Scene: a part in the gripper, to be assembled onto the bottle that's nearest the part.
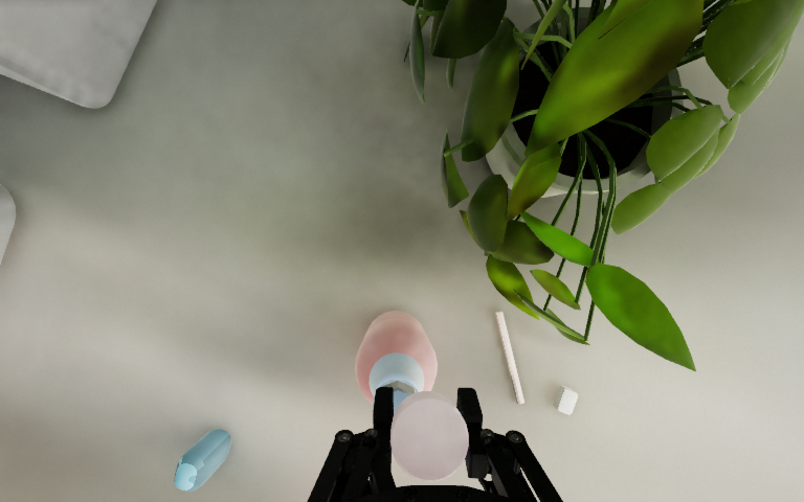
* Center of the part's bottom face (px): [427, 428]
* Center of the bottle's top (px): [397, 412]
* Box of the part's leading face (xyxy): [391, 390, 462, 467]
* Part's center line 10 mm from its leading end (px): [428, 434]
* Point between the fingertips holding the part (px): [425, 407]
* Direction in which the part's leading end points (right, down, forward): [0.00, 0.21, 0.98]
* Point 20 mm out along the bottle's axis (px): [397, 428]
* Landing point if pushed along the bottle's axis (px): [421, 402]
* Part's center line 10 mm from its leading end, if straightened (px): [429, 438]
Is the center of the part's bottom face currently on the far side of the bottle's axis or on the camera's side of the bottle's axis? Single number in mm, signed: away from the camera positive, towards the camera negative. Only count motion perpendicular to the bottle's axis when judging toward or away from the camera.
-3.4
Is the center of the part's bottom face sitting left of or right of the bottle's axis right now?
Right
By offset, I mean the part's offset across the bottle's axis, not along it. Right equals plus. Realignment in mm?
-12.6 mm
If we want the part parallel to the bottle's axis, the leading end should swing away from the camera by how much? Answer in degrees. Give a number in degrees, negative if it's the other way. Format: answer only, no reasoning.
-9
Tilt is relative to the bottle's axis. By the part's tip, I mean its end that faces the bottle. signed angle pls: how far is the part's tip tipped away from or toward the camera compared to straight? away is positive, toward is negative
+9°
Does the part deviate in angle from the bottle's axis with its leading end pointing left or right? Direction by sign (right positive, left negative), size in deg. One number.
0
